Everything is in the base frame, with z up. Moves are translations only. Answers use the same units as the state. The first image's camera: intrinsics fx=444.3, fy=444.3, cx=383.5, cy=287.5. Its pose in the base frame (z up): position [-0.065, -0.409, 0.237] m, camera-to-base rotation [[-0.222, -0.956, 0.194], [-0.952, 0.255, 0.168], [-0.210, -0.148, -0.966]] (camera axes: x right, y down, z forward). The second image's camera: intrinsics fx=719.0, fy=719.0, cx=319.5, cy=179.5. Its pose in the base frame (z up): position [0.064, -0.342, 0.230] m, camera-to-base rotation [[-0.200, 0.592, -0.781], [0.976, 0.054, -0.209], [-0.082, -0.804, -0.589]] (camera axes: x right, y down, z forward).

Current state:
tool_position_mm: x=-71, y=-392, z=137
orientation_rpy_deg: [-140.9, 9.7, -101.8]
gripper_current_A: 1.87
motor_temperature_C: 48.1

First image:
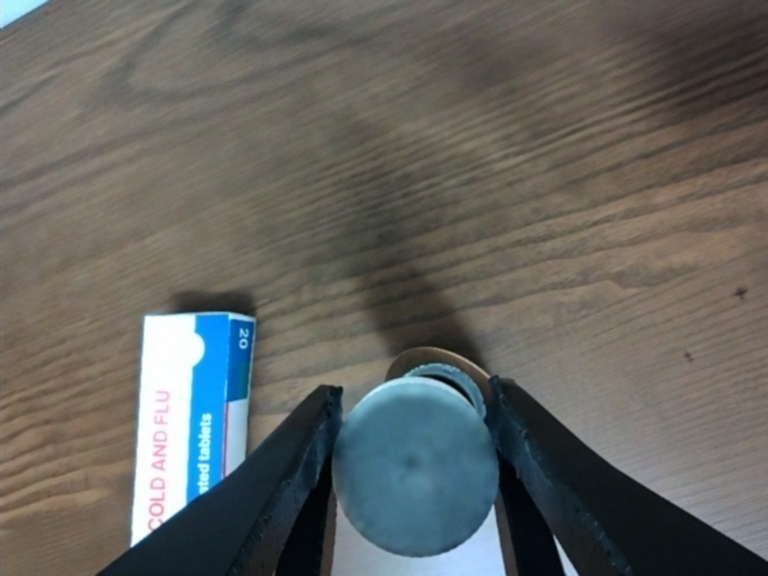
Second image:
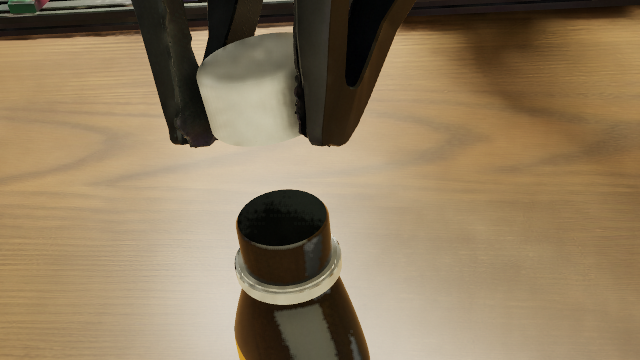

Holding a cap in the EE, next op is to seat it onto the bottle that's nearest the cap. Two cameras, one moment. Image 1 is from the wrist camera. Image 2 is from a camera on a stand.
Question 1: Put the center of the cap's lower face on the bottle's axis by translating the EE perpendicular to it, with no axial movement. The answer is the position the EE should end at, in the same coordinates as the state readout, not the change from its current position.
x=-69, y=-393, z=137
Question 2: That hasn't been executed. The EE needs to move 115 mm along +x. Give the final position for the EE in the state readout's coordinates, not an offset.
x=44, y=-392, z=137
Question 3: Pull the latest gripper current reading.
1.87 A
